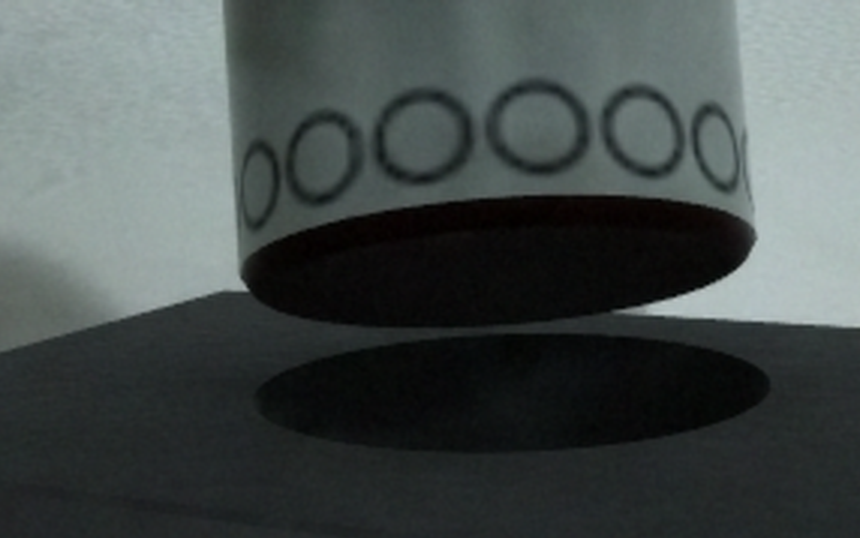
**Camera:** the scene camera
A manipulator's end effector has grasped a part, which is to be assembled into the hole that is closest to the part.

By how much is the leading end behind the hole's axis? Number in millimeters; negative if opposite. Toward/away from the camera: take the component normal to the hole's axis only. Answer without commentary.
-2.6
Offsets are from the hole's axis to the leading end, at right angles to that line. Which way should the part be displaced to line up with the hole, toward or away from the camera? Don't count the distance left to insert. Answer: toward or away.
away
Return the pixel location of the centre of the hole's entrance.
(511, 383)
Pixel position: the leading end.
(500, 284)
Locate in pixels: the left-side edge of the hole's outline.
(255, 391)
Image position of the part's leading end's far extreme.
(505, 328)
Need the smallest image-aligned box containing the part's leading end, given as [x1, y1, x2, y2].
[244, 220, 753, 331]
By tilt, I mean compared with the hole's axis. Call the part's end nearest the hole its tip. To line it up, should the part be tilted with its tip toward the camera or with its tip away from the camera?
Tilt it 21° with its tip away from the camera.
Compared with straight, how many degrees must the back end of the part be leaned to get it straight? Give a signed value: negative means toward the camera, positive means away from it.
-21°
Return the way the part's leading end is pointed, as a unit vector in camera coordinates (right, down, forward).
[0.07, 0.99, -0.08]
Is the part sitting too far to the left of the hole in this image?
Yes
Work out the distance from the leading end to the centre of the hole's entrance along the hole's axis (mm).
10.3 mm
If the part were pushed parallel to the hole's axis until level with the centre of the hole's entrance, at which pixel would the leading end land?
(503, 390)
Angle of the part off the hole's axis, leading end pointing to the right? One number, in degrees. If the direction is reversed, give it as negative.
+2
